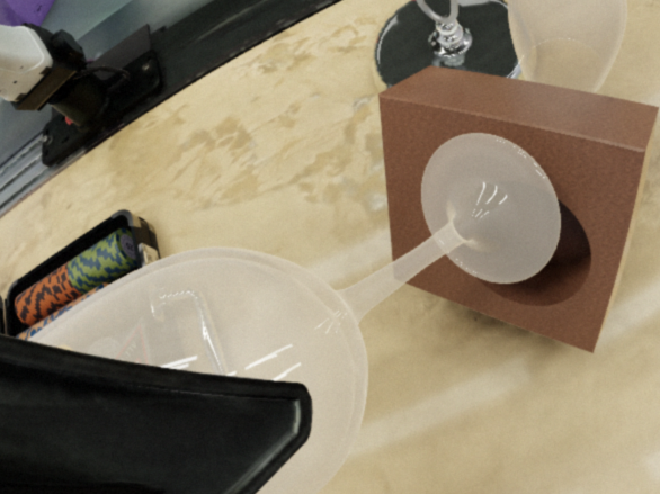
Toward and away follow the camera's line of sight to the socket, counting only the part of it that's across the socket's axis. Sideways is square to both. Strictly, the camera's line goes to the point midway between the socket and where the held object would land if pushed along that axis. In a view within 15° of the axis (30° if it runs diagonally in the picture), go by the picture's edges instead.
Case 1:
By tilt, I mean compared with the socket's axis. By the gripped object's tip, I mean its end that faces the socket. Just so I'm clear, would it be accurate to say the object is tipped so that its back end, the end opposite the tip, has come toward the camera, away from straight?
Yes
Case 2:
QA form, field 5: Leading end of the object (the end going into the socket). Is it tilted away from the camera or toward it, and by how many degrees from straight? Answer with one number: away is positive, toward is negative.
5°
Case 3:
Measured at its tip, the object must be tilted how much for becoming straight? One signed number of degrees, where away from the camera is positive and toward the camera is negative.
-5°
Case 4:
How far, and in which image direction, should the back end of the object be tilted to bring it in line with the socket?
9° to the right
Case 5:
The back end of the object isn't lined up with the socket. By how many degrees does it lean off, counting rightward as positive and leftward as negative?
-9°
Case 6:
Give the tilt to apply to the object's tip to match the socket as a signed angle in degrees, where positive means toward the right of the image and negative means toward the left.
-9°
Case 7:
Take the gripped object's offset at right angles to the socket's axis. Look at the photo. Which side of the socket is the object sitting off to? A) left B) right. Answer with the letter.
A
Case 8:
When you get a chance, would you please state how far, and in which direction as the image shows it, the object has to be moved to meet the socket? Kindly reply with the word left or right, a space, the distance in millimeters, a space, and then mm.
right 23 mm
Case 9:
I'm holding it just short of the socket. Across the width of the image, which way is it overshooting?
To the left.
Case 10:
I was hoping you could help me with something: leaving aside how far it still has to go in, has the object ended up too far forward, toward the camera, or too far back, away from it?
forward
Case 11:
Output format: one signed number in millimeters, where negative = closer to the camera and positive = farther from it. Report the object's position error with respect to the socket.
-22
